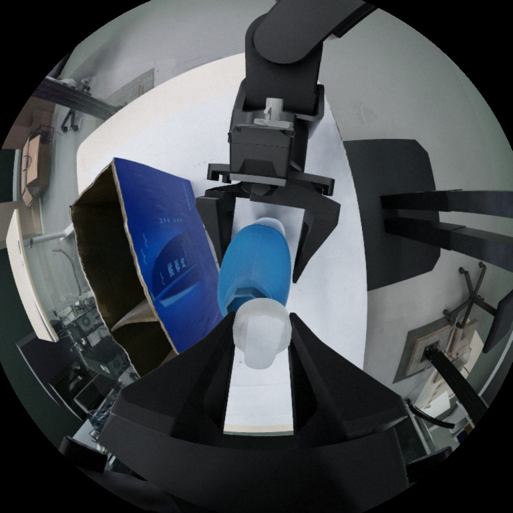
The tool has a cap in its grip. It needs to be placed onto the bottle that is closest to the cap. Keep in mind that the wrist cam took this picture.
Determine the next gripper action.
Tilt the cap's back end 5.3° left and 3.0° to the near side, pivoting on its leading end. Move the cap 10.3 mm left. Then slide it straight on.

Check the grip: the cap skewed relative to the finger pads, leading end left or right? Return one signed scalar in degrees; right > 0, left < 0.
-0.2
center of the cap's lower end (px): [262, 320]
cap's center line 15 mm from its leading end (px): [261, 337]
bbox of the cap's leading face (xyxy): [235, 297, 289, 340]
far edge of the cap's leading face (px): [256, 340]
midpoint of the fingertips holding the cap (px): [262, 320]
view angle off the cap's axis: 36.7°
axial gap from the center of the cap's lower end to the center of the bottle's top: 2.4 mm
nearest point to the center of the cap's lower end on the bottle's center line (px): [245, 315]
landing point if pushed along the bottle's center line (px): [262, 318]
